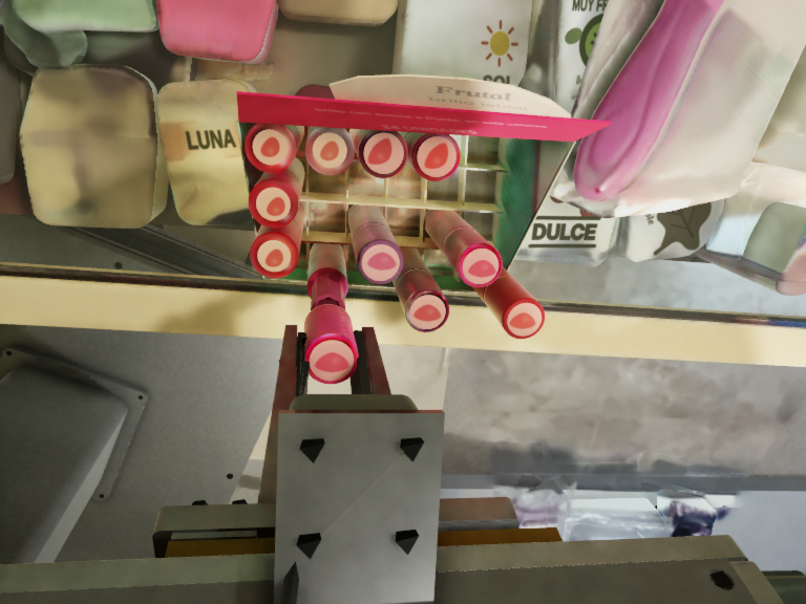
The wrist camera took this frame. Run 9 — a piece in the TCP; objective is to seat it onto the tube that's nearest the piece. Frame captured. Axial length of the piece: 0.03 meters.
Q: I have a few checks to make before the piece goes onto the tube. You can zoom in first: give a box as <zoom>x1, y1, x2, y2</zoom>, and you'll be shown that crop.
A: <zoom>280, 270, 400, 390</zoom>
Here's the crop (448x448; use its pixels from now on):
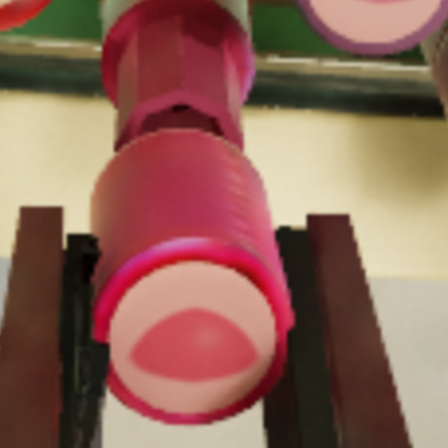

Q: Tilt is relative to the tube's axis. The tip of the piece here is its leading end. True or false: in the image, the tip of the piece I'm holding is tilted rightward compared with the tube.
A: False

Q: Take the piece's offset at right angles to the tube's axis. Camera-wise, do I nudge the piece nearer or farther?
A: nearer

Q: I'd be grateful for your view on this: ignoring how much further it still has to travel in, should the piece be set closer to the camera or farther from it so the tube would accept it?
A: closer

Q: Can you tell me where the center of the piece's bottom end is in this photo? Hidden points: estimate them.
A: (179, 210)

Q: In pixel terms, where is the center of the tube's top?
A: (180, 150)

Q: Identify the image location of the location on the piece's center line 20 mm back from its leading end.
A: (187, 291)

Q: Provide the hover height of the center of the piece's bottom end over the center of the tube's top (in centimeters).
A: 1.15

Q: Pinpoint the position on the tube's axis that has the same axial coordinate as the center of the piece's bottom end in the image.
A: (181, 190)

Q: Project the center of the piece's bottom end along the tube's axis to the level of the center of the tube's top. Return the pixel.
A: (178, 169)

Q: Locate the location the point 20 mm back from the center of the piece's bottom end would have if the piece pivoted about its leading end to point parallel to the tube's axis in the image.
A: (180, 293)
